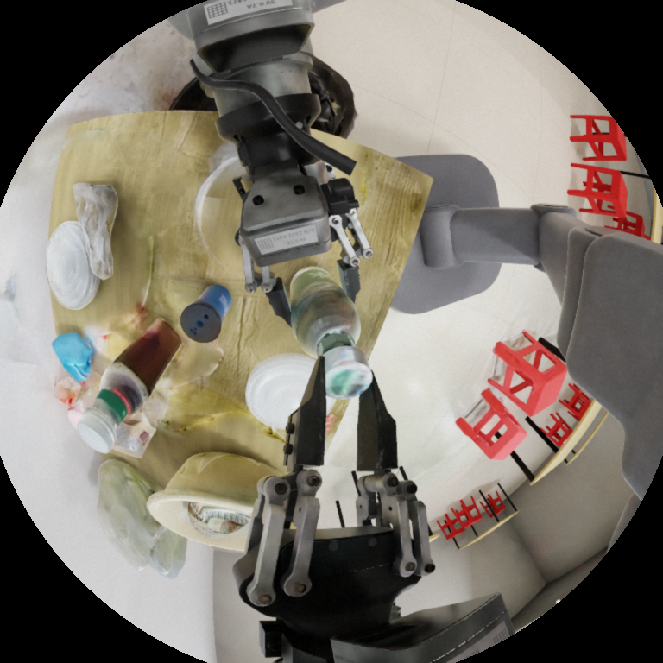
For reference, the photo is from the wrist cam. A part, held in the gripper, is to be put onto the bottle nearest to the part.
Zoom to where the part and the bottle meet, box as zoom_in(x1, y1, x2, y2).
zoom_in(280, 320, 380, 420)
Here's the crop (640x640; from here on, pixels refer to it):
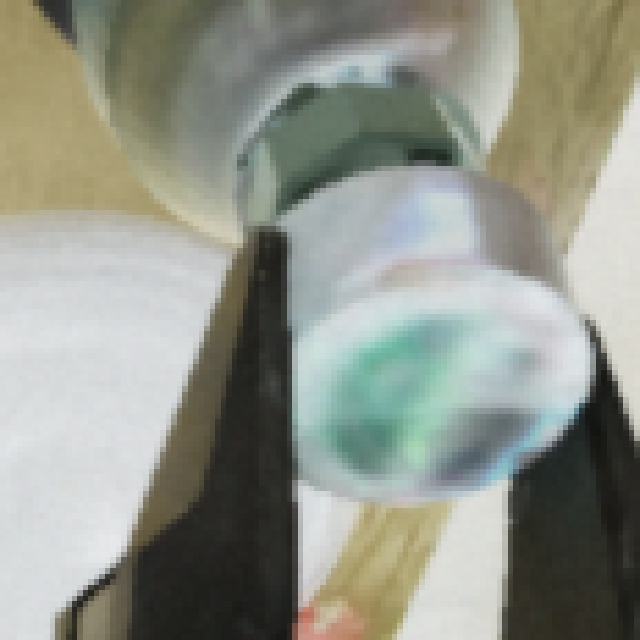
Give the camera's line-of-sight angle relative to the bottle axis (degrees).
34
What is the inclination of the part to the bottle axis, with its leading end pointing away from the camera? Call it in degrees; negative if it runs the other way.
-9
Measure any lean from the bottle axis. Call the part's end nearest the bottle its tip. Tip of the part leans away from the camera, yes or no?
No
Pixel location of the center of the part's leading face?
[401, 287]
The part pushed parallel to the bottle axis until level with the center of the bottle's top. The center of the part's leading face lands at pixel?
[373, 214]
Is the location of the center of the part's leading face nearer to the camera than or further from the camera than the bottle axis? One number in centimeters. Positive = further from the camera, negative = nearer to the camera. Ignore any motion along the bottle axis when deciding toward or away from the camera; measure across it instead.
-0.31
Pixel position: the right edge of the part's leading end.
[560, 238]
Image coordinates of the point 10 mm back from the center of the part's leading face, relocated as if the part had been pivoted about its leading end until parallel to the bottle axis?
[426, 350]
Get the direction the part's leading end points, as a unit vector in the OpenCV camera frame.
[-0.11, -0.59, 0.80]
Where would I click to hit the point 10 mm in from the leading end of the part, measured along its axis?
[418, 366]
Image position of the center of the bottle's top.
[384, 238]
